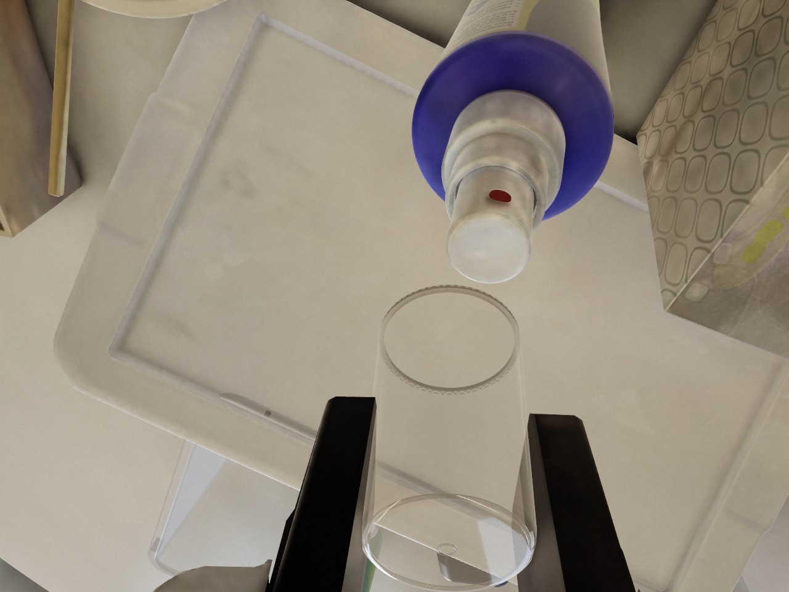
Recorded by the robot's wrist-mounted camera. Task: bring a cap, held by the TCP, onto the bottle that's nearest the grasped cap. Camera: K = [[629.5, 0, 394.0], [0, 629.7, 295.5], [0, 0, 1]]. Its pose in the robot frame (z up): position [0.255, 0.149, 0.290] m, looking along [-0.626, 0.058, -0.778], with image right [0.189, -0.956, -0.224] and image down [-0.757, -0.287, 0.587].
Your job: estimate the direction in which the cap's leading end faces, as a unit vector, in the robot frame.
[-0.03, 0.15, -0.99]
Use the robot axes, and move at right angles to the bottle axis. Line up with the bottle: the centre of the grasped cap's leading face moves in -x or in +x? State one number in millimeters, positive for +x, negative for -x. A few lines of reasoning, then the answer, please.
Move right ≈ 3.0 mm, along [0.09, -1.00, 0.00]
Move away from the camera ≈ -3.7 mm, along [-1.00, -0.09, 0.00]
x: 3.0 × 0.09 + -3.7 × -1.0 = 4.0 mm
Answer: 4.0
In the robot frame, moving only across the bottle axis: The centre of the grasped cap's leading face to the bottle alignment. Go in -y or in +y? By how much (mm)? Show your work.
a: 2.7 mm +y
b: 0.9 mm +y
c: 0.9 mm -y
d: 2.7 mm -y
Move right ≈ 3.0 mm, along [0.09, -1.00, 0.00]
Move away from the camera ≈ -3.7 mm, along [-1.00, -0.09, 0.00]
y: 3.0 × -1.0 + -3.7 × -0.09 = -2.7 mm
Answer: d
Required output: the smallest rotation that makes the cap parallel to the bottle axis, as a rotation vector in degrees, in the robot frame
[-8, -2, 0]
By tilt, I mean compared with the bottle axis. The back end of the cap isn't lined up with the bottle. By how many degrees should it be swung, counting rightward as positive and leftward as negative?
-9°
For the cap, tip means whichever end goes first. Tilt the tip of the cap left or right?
Right
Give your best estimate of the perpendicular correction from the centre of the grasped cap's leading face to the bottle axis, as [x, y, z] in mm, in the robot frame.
[4.0, -2.7, 0.0]
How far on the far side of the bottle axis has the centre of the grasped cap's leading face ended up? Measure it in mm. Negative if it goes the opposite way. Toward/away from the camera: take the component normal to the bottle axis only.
3.7
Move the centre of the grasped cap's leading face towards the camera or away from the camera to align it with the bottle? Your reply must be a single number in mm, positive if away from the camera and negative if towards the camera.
-3.7
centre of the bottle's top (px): (487, 251)
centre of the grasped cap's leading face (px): (448, 341)
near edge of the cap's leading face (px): (460, 285)
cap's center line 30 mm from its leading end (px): (447, 499)
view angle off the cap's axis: 41 degrees
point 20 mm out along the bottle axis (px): (473, 316)
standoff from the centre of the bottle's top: 23.3 mm
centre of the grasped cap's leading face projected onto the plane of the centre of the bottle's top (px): (467, 263)
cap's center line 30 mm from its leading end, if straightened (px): (411, 494)
